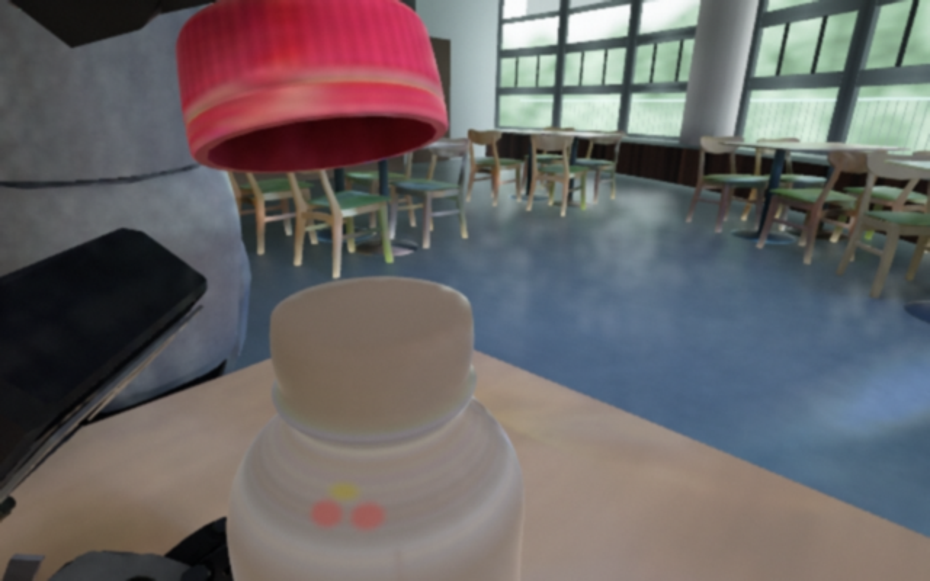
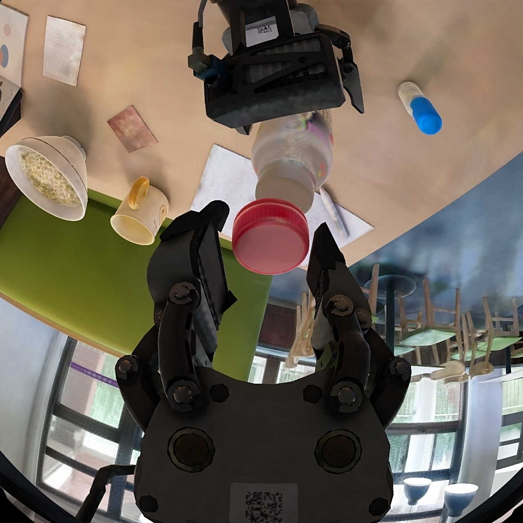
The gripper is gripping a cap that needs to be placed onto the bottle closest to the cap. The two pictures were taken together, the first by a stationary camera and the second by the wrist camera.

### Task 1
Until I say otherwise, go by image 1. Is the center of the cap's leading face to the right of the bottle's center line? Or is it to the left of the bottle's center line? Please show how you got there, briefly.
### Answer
Leading end at (327, 148), bottle at (374, 306)
Gap along the axis ≈ 29.2 mm
Pushed straight on, it lands at (339, 309)
Its miss has a component of 34.7 px to the left
Scale that way ≈ 5.39 px/mm
Offset = 34.7 / 5.39 = 6.4 mm
Answer: Left
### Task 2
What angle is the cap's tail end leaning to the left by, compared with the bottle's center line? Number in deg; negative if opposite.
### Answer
7
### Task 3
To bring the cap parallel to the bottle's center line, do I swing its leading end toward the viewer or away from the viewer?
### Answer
Away
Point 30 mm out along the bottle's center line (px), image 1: (366, 143)
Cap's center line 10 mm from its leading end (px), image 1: (316, 87)
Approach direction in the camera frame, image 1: [-0.02, 0.94, 0.34]
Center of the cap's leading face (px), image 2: (270, 228)
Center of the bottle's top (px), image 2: (283, 199)
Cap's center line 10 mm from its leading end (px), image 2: (270, 240)
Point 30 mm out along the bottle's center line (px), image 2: (275, 236)
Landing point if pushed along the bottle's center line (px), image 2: (278, 192)
